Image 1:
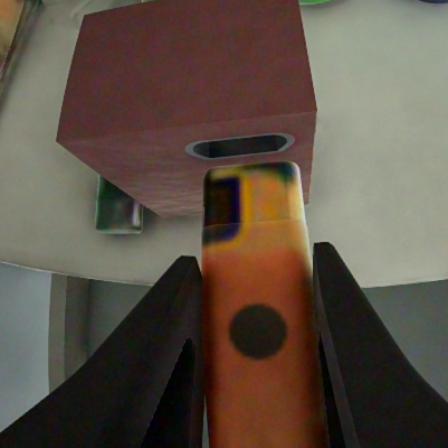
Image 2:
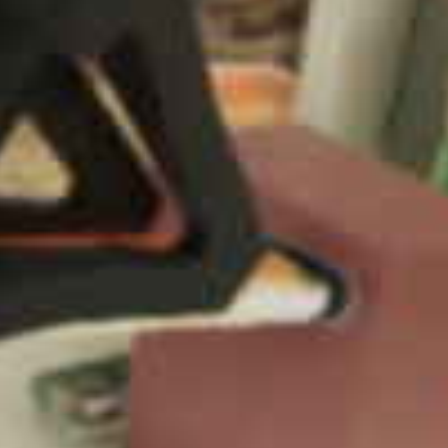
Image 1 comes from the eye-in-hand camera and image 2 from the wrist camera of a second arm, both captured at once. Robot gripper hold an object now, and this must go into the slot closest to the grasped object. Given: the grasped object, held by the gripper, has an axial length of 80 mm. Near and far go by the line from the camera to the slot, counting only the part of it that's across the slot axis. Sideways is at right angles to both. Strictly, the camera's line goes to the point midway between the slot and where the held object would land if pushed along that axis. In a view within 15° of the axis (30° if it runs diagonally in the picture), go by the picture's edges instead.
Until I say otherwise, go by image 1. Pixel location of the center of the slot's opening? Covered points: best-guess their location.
(240, 147)

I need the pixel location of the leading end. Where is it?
(251, 171)

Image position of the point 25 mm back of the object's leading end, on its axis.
(256, 277)

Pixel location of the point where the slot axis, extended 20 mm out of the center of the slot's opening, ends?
(245, 227)

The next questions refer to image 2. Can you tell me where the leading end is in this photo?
(283, 279)

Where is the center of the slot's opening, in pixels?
(301, 278)

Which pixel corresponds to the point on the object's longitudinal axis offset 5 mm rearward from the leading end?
(264, 279)

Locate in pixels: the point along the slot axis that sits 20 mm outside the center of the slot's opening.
(219, 295)

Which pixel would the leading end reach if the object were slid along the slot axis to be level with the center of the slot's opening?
(312, 274)

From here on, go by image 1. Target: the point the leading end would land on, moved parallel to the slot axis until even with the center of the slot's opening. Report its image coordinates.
(249, 142)

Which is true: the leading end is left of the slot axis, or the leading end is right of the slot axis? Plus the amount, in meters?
right, 0.002 m

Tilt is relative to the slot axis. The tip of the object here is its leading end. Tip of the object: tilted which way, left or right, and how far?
2° to the right

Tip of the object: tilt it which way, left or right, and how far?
2° to the left

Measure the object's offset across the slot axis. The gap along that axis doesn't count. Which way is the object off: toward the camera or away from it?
Toward the camera, 2 mm.

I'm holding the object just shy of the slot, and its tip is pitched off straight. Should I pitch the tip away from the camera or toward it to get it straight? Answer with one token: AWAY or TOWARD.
TOWARD

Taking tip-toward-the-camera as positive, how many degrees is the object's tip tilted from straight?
-9 degrees

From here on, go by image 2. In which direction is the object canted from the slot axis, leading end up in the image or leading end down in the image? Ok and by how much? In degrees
down, 8 deg

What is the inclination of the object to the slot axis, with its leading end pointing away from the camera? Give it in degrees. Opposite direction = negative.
4

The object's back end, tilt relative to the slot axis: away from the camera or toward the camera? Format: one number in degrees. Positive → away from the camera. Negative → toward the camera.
-4
